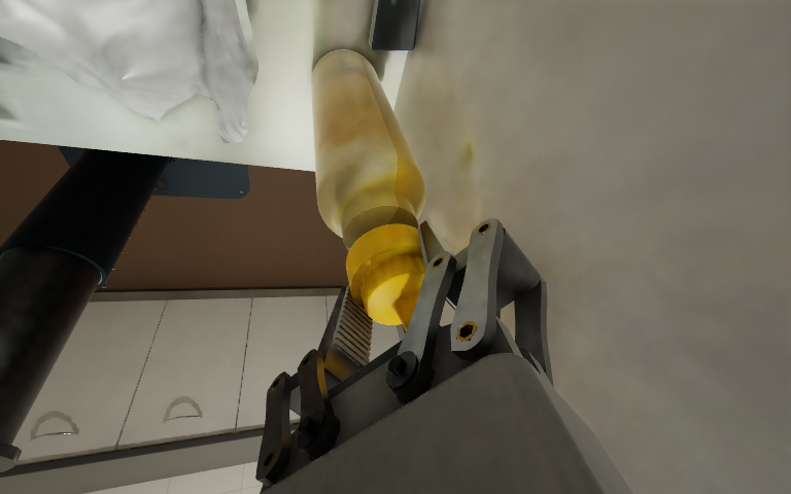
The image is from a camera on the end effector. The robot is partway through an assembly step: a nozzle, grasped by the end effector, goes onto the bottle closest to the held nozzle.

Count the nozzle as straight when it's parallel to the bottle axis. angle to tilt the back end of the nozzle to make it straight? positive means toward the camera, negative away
-8°

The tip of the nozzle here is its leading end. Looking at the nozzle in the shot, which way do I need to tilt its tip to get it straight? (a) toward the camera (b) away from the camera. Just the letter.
a

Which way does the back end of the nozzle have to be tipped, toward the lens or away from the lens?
Away from the lens

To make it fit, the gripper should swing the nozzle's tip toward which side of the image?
Right

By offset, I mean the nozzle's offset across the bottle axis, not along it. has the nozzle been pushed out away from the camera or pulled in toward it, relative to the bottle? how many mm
pushed out away from the camera, 4 mm

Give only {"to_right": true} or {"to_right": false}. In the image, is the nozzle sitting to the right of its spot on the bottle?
{"to_right": true}

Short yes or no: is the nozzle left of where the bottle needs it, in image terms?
No

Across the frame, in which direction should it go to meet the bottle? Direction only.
left
